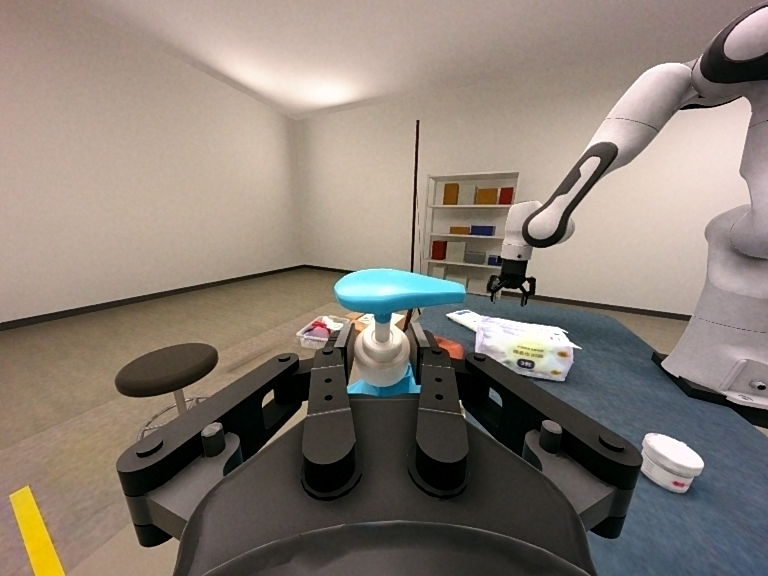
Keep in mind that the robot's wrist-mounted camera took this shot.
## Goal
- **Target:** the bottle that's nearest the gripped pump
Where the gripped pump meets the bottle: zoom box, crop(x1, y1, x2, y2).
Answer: crop(270, 220, 480, 430)
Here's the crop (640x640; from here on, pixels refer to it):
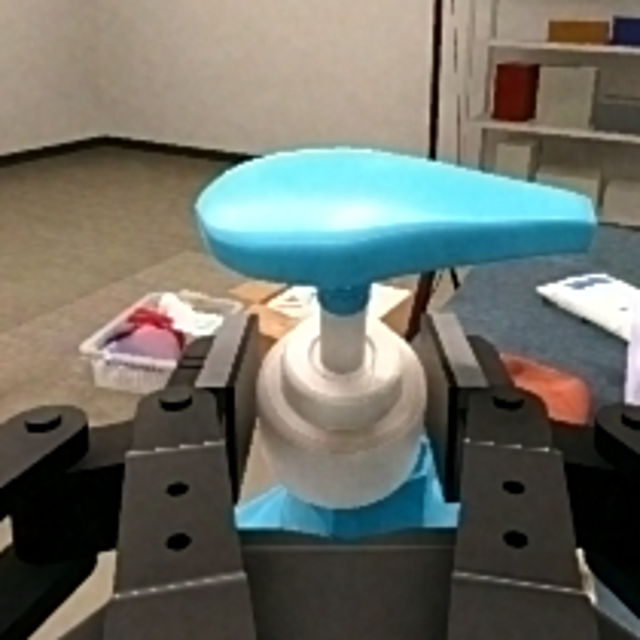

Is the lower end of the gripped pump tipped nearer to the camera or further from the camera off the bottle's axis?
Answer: further

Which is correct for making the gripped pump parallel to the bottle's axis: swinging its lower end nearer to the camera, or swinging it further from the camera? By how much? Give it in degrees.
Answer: 24° nearer

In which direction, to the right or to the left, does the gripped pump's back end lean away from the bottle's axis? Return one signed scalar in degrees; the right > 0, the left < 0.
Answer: 0

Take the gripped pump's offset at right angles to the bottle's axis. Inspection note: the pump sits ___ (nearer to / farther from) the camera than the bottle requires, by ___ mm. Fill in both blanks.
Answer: Nearer to, 14.0 mm

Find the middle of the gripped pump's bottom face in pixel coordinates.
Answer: (340, 431)

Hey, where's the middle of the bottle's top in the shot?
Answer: (374, 448)

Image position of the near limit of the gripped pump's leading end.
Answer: (335, 508)

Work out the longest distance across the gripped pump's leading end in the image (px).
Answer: 161

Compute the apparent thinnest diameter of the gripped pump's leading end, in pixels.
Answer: 141

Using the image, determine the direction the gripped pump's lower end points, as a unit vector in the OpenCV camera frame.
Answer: [-0.02, 0.77, 0.64]

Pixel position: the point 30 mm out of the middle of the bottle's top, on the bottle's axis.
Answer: (379, 336)

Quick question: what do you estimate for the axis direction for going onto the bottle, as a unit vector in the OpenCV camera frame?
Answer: [-0.03, 0.96, 0.27]

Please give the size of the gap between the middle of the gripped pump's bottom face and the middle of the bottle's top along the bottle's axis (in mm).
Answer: 13.4

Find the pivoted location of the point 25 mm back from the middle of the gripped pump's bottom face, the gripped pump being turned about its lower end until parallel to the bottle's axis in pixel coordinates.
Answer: (344, 327)

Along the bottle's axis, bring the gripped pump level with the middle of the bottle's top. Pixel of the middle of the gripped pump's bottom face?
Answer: (339, 483)
